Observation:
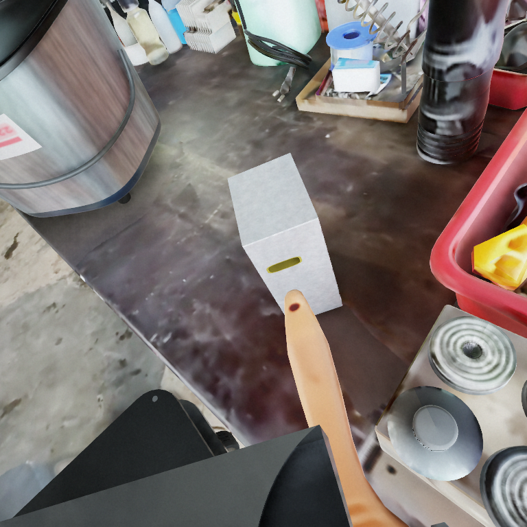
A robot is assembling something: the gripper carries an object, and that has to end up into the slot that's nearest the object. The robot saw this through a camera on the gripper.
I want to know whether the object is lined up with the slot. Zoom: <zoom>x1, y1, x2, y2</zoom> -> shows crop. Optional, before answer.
<zoom>190, 200, 410, 420</zoom>
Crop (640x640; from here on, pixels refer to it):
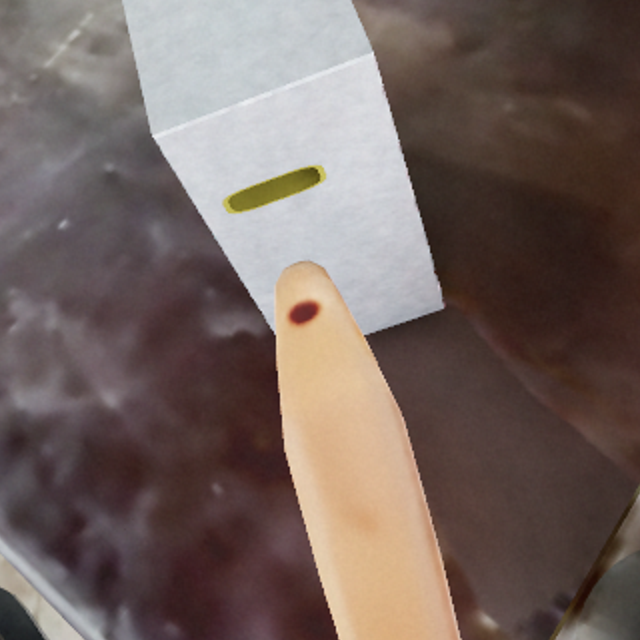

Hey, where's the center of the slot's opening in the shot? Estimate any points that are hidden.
(274, 189)

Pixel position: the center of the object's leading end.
(298, 267)

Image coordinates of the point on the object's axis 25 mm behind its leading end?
(321, 352)

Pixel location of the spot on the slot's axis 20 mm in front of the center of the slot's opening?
(297, 264)

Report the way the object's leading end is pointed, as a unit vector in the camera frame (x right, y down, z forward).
[-0.11, -0.58, 0.80]

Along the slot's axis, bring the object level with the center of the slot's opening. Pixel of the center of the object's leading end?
(276, 197)

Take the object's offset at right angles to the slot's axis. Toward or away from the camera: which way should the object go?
Toward the camera

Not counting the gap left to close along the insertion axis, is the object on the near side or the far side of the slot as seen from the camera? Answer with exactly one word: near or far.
far

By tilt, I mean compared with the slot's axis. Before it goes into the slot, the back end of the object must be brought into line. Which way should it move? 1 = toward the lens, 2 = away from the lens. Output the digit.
2
